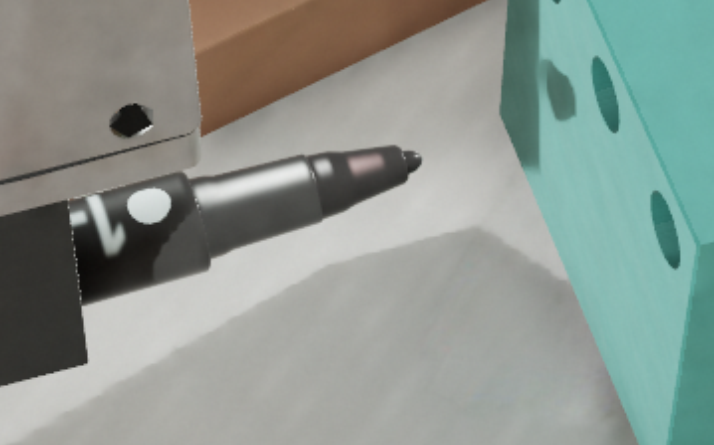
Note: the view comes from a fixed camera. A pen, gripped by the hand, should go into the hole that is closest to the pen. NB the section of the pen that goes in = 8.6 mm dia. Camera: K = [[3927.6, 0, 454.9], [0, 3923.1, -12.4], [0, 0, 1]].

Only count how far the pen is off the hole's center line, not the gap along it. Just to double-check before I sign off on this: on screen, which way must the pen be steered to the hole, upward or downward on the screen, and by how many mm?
Upward, 2.3 mm
